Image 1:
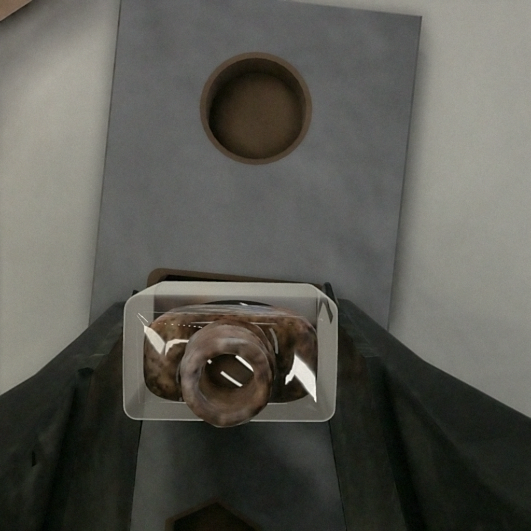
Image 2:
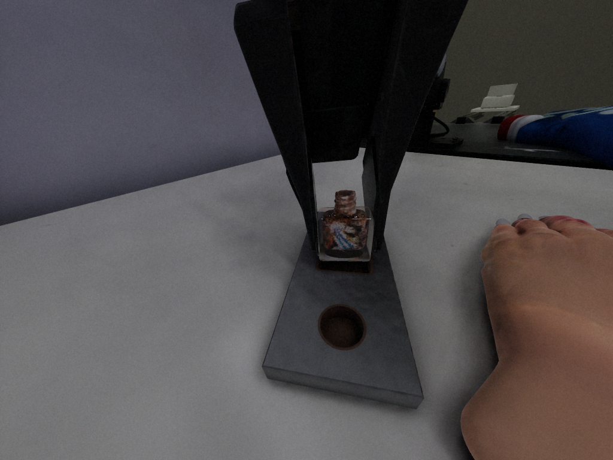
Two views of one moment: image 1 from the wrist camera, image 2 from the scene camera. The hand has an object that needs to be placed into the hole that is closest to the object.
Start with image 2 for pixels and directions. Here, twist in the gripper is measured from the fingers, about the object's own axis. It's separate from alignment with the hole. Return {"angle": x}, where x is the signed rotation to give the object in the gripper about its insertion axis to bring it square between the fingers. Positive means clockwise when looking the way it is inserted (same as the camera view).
{"angle": -2}
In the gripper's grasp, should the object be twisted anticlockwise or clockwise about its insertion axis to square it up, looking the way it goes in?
Anticlockwise
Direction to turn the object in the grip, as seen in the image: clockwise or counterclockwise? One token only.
counterclockwise
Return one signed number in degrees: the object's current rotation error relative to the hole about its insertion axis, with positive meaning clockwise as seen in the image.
-5
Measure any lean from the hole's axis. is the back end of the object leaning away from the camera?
yes
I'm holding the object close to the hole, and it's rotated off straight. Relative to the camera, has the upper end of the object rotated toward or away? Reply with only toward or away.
away
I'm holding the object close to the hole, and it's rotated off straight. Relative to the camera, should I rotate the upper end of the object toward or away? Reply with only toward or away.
toward
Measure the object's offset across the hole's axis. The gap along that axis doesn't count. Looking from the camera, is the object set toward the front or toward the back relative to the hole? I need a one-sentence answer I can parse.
It is set toward the front.
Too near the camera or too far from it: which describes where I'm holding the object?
Too near the camera.
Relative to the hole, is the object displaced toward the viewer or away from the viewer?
Toward the viewer
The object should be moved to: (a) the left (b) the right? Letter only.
b
